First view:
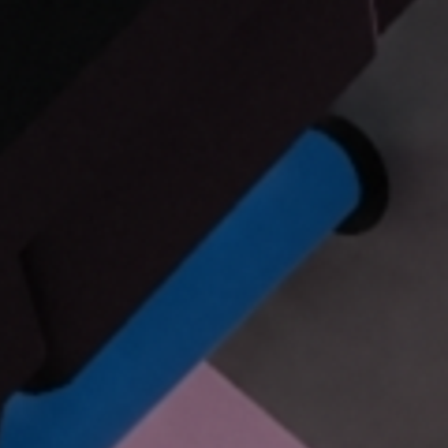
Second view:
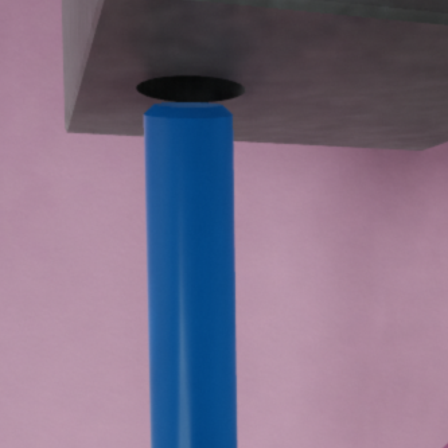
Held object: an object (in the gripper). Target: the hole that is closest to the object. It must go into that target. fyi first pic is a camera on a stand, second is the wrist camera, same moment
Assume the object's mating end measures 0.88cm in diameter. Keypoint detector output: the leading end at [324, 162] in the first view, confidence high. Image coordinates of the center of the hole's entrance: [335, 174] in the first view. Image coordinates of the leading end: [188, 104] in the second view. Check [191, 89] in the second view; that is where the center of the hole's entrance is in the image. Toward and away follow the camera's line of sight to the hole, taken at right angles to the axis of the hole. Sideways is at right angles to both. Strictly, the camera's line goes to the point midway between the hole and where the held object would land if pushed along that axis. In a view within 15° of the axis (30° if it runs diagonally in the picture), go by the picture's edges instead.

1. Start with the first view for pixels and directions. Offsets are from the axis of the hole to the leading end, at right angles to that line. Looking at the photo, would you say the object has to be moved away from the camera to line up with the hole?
Yes
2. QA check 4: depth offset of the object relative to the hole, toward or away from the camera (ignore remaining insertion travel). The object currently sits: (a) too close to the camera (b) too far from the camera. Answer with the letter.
a
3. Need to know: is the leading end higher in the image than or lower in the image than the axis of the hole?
higher
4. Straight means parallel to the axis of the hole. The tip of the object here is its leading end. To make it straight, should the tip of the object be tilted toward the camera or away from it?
The tip should be tilted 13° away from the camera.
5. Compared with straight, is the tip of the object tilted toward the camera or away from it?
The tip is tilted 13° toward the camera.
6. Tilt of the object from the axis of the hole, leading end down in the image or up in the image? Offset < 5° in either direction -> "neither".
up
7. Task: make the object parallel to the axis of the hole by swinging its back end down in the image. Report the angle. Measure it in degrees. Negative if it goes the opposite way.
-10
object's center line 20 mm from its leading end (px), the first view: [152, 325]
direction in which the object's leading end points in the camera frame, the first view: [0.58, -0.61, 0.54]
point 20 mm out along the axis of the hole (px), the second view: [193, 316]
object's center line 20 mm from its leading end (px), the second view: [192, 323]
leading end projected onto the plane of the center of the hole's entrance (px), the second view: [188, 85]
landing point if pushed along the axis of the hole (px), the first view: [336, 155]
